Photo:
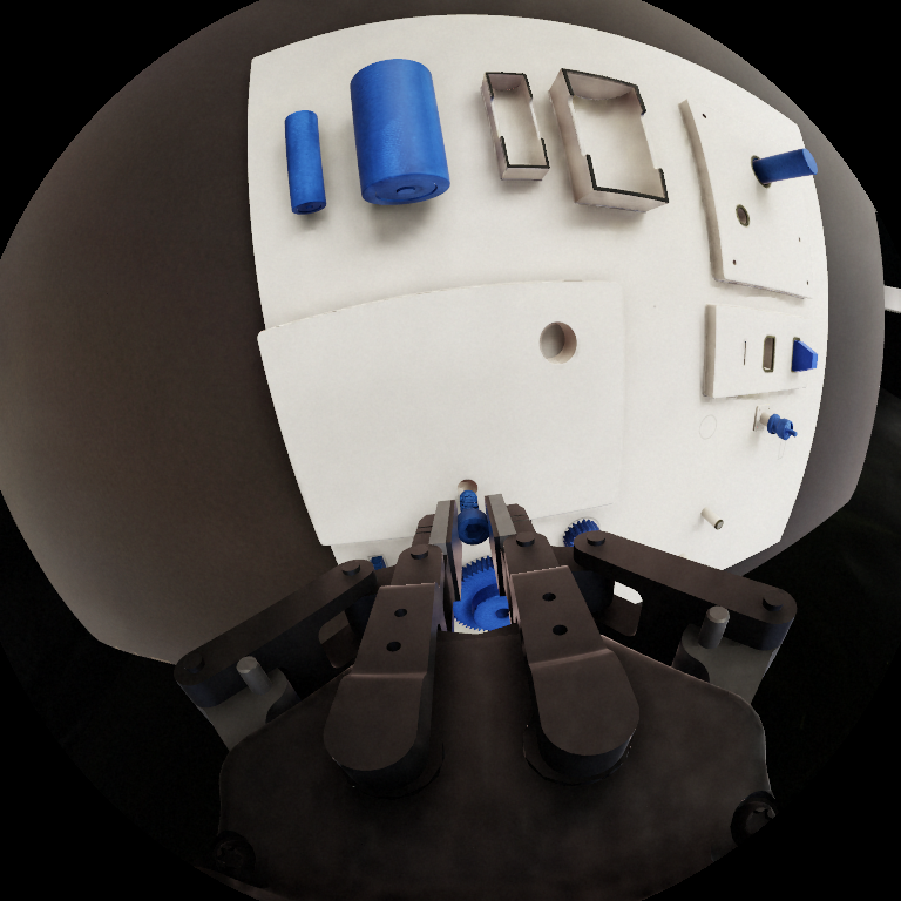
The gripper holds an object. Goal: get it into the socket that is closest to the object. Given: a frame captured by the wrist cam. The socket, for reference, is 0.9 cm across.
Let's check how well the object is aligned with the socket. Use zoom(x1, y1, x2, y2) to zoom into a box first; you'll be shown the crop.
zoom(420, 450, 540, 570)
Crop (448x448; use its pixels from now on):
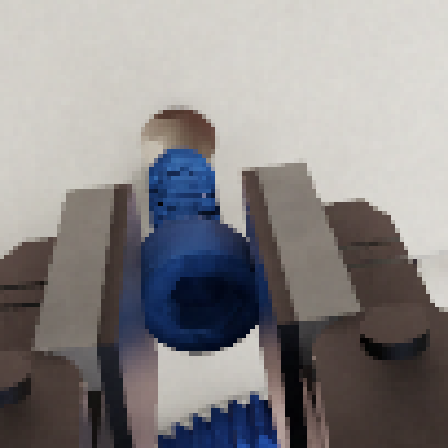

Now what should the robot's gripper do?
Swing the object's back end 4° to the far side, pivoting on its leading end. Move the object 3.8 mm to the near side. Then push it straight in.

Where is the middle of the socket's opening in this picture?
(177, 142)

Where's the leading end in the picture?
(181, 176)

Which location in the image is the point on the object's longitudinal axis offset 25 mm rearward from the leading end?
(199, 290)

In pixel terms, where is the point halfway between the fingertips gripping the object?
(198, 289)

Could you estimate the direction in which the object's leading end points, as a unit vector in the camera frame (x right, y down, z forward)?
[-0.03, -0.33, 0.94]

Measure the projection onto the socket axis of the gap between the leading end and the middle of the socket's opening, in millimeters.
1.5 mm

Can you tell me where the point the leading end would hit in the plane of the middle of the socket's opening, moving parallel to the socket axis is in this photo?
(179, 170)

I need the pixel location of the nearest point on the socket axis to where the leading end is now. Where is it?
(178, 149)

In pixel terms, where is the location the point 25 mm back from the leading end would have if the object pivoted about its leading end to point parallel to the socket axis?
(205, 302)
